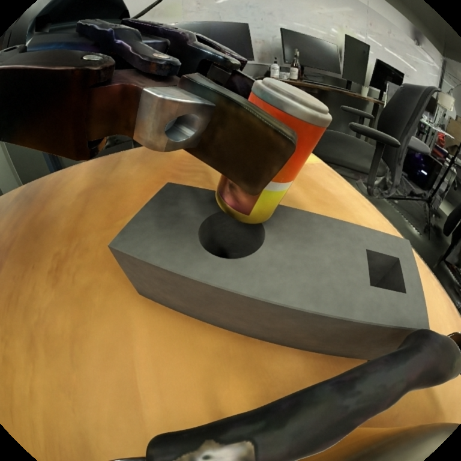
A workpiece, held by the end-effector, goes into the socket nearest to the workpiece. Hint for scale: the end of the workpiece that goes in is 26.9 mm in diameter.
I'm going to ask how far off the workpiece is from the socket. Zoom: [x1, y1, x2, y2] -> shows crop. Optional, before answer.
[120, 70, 390, 340]
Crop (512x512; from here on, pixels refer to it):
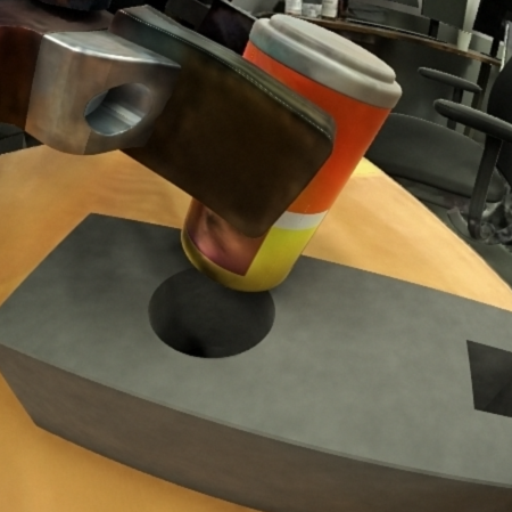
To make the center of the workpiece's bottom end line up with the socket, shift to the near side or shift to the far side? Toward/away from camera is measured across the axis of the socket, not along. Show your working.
Bottom at [236, 248], socket at [211, 306]
Gap along the axis ≈ 5.5 mm
Pushed straight in, it lands at [234, 266]
Its miss has a component of 41.1 px to the far side
Scale that way ≈ 2.95 px/mm
Offset = 41.1 / 2.95 = 13.9 mm
Answer: Near side
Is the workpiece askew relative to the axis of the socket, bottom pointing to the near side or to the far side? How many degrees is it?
Far side, 6 degrees
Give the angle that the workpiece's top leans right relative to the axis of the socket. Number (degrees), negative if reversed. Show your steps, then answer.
Bottom at [236, 248]
50 mm back along its center line: [334, 45]
If it were straight, that would be at [247, 20]
The difference has a component of 84.6 px right
At about 5.93 px/mm, that's 84.6 / 5.93 = 14.3 mm
Its top leans asin(14.3 / 50) = 17° that way, so its bottom points left
Answer: 17
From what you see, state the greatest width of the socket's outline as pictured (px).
127 px
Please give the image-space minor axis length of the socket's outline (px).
92 px
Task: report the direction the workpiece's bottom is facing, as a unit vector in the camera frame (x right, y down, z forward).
[-0.29, 0.59, 0.76]
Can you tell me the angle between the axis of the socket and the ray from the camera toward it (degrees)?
45 degrees
